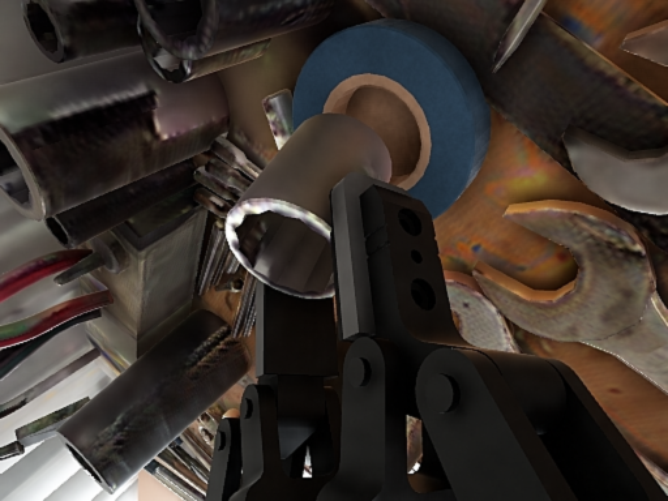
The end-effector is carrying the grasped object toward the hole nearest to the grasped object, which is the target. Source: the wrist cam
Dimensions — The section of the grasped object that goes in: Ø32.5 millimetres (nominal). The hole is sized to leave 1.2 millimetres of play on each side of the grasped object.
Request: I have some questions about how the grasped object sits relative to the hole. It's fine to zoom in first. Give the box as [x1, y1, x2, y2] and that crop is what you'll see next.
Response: [180, 20, 510, 350]
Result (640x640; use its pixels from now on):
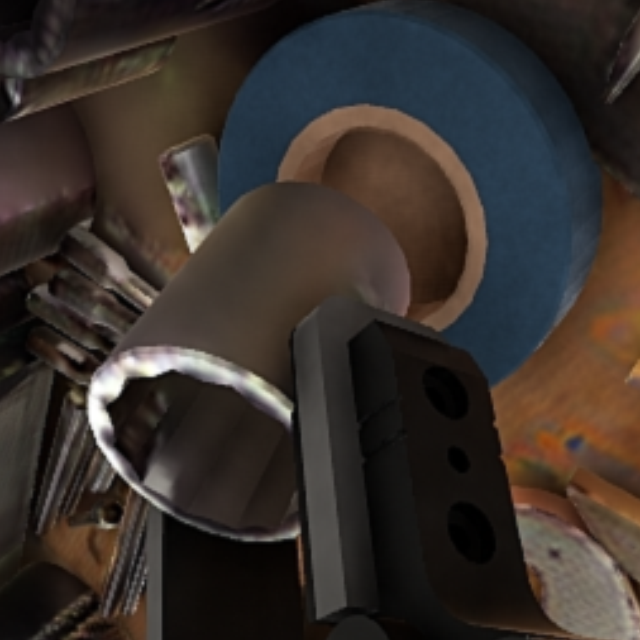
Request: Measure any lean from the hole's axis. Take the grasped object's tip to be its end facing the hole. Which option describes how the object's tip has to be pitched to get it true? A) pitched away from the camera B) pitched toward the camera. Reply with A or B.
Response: B
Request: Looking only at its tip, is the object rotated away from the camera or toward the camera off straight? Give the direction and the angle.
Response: Away from the camera, 3°
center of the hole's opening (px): [372, 232]
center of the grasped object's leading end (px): [310, 275]
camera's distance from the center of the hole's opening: 14.9 cm
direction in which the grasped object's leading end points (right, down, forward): [0.34, -0.70, 0.63]
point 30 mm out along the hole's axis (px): [273, 298]
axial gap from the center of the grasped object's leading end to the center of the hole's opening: 19.5 mm
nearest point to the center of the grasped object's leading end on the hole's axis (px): [311, 272]
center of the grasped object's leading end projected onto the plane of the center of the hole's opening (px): [371, 235]
